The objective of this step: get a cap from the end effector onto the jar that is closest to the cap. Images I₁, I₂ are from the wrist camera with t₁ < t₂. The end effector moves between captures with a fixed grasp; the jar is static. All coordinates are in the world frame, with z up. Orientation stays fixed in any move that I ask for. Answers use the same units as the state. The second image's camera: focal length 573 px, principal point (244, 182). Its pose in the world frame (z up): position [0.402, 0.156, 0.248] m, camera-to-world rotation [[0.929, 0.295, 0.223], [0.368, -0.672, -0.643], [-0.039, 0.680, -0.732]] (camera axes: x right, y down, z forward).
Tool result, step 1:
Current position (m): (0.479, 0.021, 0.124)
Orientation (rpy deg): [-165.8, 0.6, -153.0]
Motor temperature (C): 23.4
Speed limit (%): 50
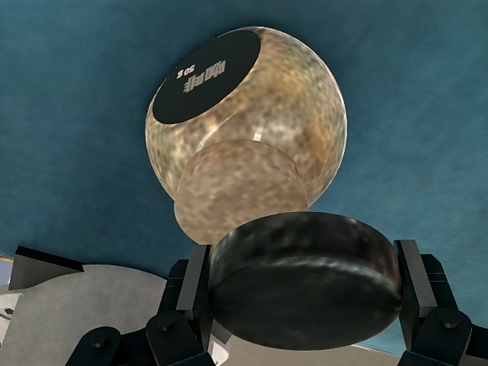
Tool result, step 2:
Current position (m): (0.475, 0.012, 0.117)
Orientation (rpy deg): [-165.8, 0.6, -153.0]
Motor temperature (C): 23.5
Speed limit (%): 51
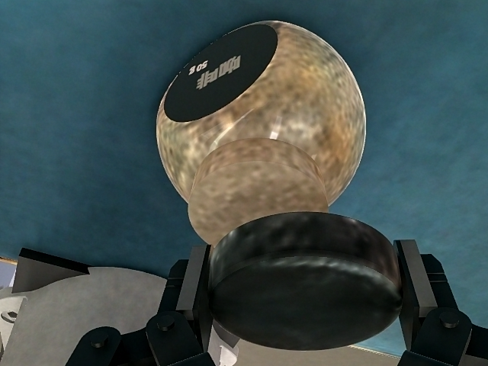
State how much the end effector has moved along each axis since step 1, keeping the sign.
(-0.004, -0.009, -0.007)
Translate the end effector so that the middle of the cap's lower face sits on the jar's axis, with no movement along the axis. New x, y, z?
(0.460, 0.005, 0.117)
